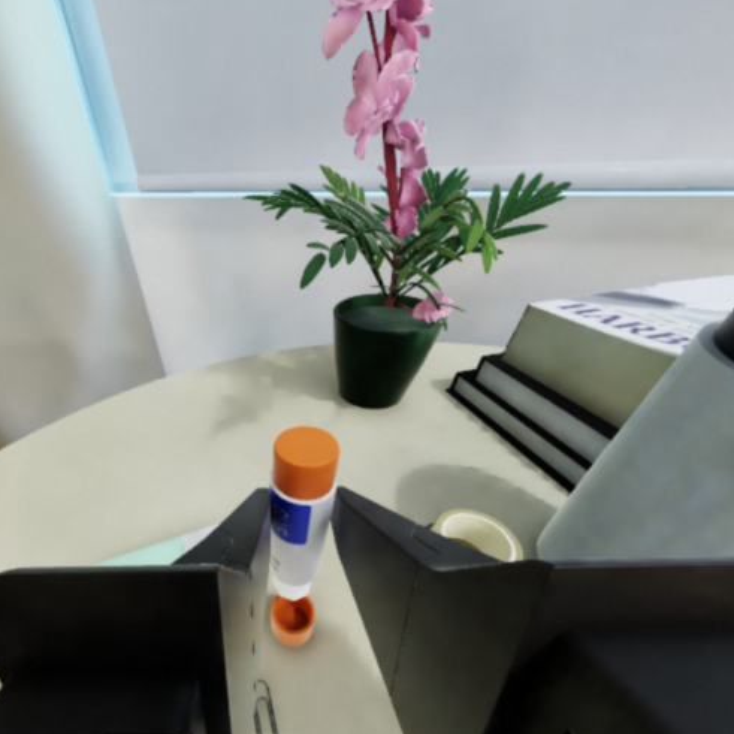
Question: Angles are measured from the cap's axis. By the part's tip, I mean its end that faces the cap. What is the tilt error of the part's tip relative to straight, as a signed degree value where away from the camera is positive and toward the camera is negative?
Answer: -2°
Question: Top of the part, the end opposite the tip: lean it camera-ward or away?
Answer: Camera-ward
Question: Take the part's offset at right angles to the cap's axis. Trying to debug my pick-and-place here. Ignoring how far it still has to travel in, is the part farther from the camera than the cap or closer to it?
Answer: Farther
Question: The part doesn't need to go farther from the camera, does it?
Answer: No, it doesn't.
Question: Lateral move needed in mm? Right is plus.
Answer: 2 mm
